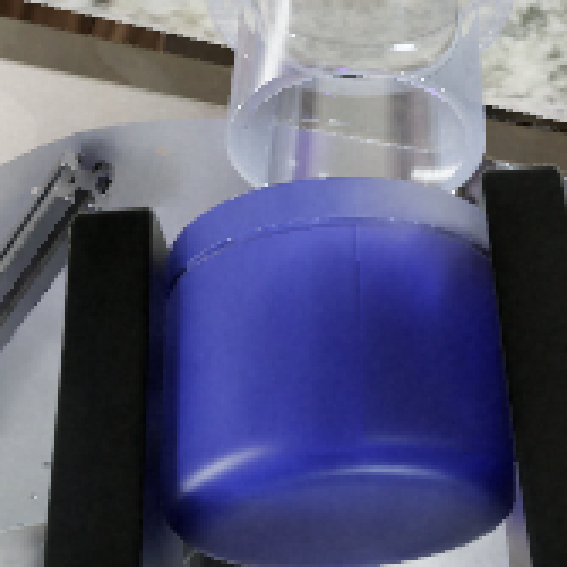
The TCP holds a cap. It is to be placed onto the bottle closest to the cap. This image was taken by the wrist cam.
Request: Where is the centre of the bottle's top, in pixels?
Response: [356, 144]
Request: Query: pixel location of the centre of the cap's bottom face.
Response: [337, 259]
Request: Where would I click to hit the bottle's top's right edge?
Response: [486, 147]
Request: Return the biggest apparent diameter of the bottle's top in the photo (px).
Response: 260
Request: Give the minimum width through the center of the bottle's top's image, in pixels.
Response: 155
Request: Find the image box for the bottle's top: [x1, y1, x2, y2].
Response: [225, 62, 485, 217]
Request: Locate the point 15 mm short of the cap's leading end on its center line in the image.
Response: [342, 422]
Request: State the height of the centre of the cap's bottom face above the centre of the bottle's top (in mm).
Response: 11.8
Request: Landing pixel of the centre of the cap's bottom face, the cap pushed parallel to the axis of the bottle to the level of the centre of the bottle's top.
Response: [340, 153]
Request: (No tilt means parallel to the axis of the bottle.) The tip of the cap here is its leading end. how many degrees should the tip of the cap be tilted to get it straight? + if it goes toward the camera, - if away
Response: -5°
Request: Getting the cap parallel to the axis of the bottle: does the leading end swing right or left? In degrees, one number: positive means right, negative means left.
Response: 4
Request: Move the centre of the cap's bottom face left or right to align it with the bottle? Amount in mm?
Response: 1.5 mm right
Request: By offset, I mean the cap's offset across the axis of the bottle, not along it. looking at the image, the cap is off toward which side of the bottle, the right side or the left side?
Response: the left side
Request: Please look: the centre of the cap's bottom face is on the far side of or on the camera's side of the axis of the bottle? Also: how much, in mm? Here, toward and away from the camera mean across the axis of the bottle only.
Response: 1.4 mm to the far side
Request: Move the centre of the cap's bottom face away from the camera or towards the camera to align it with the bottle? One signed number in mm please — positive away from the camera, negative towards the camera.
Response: -1.4
